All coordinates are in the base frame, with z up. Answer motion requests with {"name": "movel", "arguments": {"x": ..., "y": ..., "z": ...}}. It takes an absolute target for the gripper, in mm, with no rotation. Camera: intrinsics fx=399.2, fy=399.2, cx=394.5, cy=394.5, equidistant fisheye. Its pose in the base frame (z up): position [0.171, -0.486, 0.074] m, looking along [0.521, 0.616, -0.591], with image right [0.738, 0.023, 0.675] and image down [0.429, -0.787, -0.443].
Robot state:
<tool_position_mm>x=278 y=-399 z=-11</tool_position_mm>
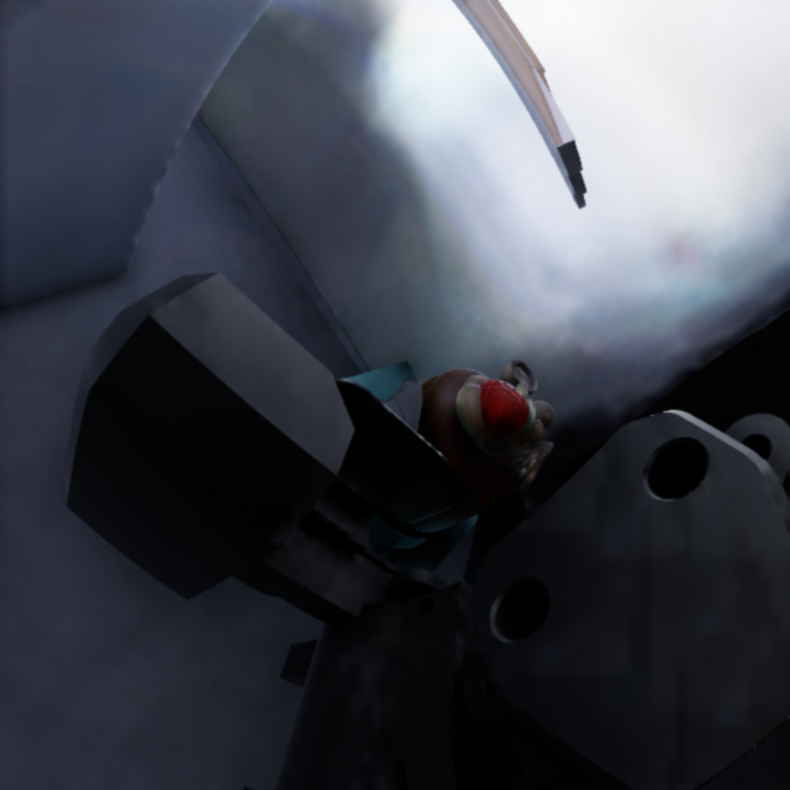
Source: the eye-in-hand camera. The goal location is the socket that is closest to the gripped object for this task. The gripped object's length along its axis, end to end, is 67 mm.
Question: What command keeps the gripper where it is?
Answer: {"name": "movel", "arguments": {"x": 278, "y": -399, "z": -11}}

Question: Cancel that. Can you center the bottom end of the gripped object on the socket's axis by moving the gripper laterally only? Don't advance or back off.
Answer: {"name": "movel", "arguments": {"x": 272, "y": -403, "z": -11}}
